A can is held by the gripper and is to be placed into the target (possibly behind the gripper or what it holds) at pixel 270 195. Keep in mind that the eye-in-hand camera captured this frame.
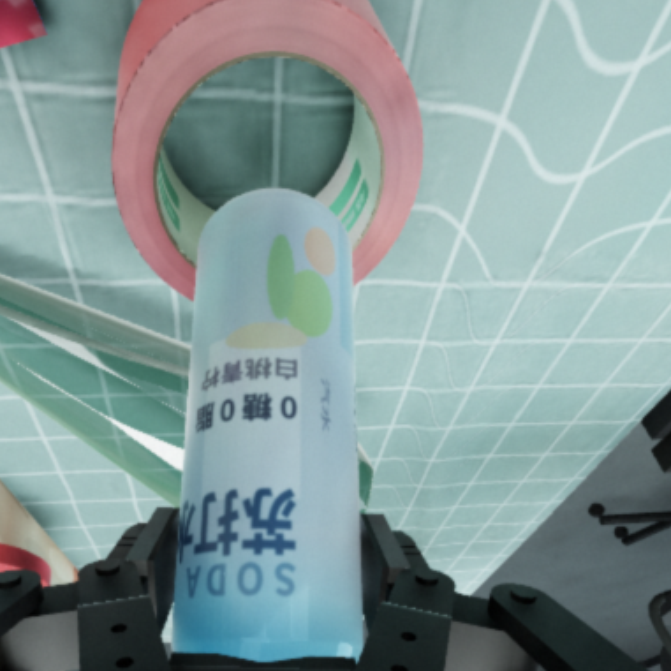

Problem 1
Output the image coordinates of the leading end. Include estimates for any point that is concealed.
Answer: (275, 240)

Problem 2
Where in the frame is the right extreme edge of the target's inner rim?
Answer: (381, 168)

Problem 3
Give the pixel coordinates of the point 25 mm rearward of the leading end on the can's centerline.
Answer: (274, 302)

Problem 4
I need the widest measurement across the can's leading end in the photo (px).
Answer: 130

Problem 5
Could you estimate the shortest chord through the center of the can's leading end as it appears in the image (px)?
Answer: 99

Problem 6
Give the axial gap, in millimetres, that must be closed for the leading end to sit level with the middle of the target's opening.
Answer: 8.7 mm

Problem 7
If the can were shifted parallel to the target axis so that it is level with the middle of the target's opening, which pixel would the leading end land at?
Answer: (272, 225)

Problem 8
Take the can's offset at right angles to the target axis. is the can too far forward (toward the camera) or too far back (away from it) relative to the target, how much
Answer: too far back, 10.3 mm

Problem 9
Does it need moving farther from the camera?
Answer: No.

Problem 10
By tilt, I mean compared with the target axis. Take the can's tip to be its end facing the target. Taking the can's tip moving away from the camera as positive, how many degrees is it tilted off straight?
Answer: -13°
